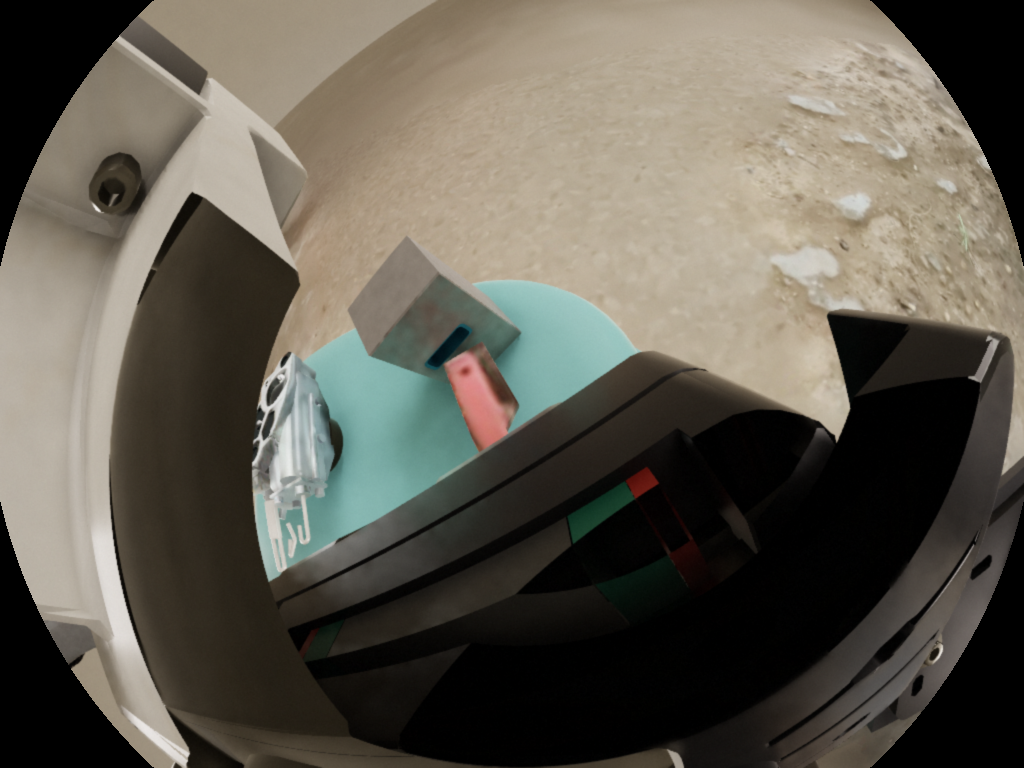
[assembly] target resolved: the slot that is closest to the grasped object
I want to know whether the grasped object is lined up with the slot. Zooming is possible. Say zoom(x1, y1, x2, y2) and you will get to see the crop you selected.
zoom(380, 290, 580, 490)
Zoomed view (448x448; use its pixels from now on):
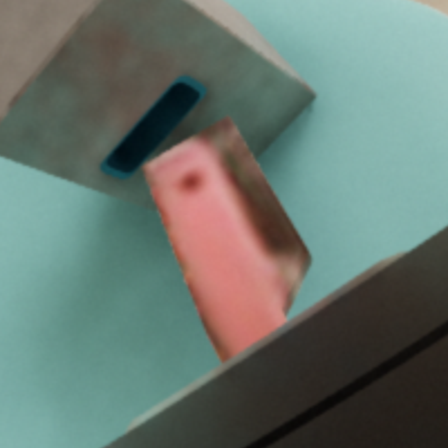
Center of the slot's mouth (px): [153, 128]
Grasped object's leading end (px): [187, 144]
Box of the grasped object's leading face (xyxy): [139, 115, 233, 173]
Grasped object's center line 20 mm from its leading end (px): [232, 231]
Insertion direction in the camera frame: [-0.55, -0.69, 0.47]
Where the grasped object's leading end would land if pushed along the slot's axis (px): [179, 133]

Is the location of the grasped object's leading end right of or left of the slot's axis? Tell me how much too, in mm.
Right, 3.1 mm

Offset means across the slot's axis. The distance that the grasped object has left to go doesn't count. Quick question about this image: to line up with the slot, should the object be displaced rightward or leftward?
It should be displaced leftward.

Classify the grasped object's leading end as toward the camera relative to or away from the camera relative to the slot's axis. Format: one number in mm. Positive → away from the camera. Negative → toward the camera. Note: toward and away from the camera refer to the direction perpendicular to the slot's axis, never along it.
5.5

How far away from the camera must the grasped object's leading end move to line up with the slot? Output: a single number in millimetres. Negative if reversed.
-5.5

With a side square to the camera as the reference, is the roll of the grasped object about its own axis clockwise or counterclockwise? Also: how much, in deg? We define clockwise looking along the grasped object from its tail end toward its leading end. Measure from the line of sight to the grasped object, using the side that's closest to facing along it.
0 deg

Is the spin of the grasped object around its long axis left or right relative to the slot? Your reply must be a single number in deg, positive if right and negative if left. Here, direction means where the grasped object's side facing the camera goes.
23

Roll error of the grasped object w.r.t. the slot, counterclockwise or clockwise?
Clockwise

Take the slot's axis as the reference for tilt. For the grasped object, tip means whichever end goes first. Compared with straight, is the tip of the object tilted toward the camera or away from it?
The tip is tilted 3° away from the camera.

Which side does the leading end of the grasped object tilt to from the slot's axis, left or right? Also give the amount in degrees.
Right, 7 deg

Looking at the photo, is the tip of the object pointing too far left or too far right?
It's pointing too far right.

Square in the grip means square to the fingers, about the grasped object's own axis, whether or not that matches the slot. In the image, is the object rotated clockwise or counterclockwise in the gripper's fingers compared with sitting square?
clockwise

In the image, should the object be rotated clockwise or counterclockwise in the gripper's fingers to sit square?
counterclockwise
